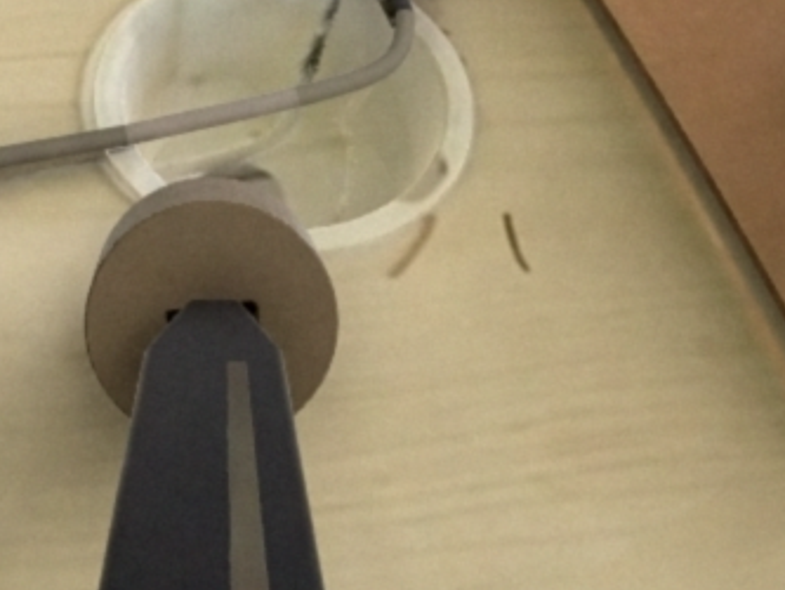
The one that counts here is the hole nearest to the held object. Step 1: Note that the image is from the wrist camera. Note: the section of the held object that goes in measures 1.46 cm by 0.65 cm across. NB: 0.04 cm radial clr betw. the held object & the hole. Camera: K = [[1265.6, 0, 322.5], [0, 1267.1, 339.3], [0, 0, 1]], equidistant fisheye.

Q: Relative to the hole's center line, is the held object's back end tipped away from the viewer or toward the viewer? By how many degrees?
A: away, 5.7°

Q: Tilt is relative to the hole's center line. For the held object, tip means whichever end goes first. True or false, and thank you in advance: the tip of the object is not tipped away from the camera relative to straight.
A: True

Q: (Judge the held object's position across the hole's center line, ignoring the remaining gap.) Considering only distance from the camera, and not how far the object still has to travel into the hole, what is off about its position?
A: It is too close to the camera

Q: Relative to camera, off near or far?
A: Near

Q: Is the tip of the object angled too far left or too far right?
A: Too far right

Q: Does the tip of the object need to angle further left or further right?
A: Further left

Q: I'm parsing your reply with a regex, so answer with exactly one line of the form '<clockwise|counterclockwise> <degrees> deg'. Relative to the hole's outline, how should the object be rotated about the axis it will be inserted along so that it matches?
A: counterclockwise 7.0 deg
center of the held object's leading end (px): (214, 307)
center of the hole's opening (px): (211, 327)
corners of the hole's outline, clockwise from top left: (160, 311), (258, 299), (263, 343), (166, 355)
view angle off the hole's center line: 15.7°
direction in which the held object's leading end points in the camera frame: [-0.08, -0.37, 0.92]
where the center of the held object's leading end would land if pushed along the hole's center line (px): (213, 304)
